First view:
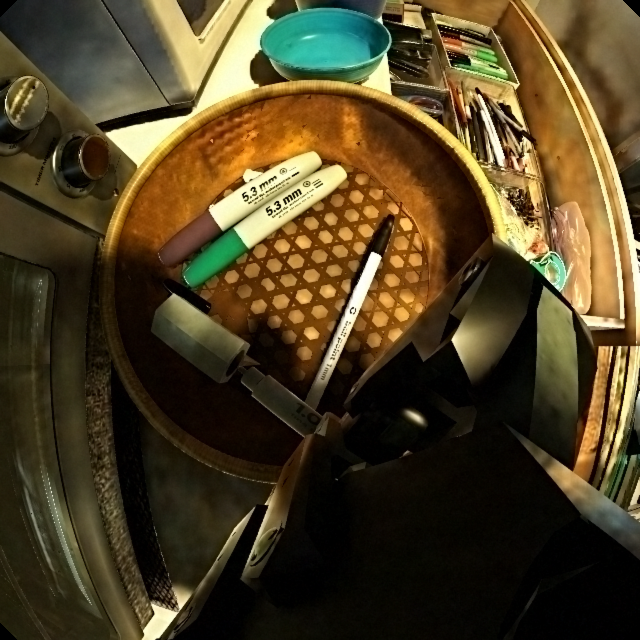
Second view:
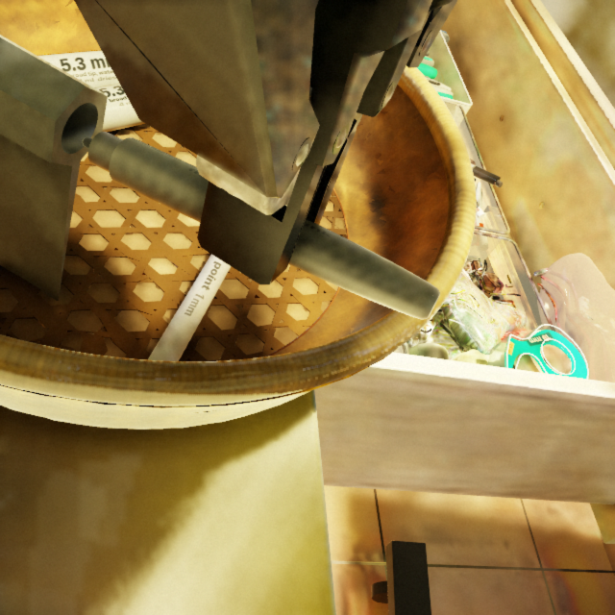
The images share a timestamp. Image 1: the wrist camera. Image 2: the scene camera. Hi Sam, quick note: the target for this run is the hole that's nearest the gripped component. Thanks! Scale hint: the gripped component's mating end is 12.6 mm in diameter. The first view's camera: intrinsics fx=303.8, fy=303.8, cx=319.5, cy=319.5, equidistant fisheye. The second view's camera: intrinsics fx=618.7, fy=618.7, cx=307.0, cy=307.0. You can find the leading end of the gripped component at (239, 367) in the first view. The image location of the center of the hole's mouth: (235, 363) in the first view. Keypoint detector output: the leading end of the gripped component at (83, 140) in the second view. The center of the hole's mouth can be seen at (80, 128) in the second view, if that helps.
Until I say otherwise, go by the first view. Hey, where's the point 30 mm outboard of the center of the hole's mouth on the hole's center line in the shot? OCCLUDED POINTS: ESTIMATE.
(291, 400)

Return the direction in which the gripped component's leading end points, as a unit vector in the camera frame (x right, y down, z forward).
[-0.79, -0.58, 0.22]

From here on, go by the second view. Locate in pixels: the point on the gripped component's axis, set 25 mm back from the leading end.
(161, 178)

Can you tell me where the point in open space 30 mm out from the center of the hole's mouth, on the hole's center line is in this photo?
(178, 184)

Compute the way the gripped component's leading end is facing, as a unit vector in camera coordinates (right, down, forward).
[-0.87, -0.44, 0.22]

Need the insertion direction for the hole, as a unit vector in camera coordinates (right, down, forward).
[-0.87, -0.50, 0.05]

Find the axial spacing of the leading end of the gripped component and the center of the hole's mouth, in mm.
2

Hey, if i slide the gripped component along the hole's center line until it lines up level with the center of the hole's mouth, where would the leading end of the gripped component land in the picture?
(77, 136)

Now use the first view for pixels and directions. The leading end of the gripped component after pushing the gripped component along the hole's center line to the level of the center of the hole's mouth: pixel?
(235, 364)

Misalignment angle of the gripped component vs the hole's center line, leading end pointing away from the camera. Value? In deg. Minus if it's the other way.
7.6

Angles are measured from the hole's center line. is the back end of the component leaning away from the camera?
no

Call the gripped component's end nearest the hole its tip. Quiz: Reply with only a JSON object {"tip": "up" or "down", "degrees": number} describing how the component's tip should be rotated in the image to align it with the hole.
{"tip": "down", "degrees": 6.6}

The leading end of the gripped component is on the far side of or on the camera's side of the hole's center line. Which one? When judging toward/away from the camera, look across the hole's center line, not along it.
Far side

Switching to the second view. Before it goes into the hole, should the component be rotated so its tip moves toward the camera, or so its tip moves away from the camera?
It should be rotated so its tip moves toward the camera.
